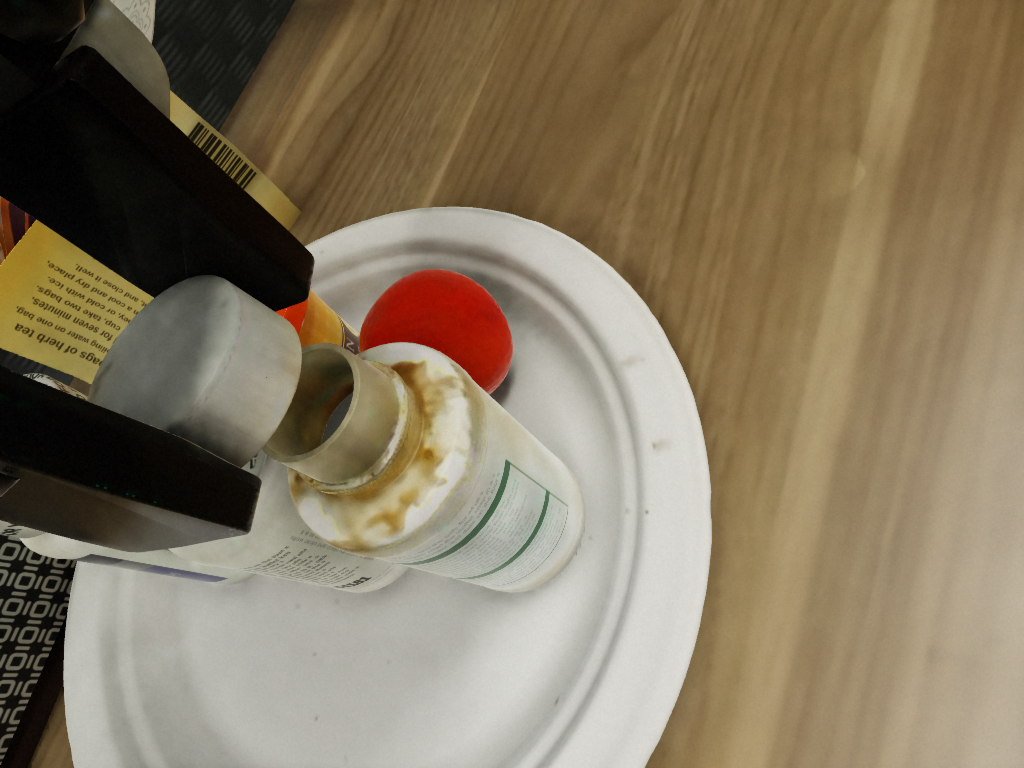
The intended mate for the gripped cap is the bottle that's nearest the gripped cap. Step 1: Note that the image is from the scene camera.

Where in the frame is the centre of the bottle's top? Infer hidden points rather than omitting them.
[304, 399]

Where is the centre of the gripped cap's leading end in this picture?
[228, 397]

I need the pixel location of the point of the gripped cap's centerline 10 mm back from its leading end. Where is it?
[165, 364]

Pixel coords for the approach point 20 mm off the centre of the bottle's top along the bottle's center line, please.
[207, 345]

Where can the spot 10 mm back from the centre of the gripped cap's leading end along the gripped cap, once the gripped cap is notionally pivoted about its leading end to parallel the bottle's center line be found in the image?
[167, 367]

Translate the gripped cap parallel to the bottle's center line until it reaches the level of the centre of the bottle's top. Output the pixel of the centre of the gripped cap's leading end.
[300, 433]

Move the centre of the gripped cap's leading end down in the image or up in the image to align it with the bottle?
up

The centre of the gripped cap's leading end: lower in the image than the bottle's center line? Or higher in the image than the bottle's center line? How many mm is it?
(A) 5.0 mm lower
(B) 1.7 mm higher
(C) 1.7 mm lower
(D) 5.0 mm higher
A

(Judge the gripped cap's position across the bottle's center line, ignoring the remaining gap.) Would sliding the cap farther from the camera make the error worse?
No

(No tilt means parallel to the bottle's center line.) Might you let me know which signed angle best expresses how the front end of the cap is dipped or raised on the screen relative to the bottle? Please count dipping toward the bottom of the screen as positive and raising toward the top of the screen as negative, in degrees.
+2°

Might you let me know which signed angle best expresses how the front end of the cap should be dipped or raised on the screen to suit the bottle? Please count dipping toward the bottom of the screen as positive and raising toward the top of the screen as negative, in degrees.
-2°

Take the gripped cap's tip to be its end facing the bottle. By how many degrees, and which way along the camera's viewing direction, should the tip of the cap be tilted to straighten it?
5° away from the camera

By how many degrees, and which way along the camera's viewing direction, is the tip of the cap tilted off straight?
5° toward the camera

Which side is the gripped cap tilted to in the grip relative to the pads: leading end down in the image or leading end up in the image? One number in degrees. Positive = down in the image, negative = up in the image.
-1
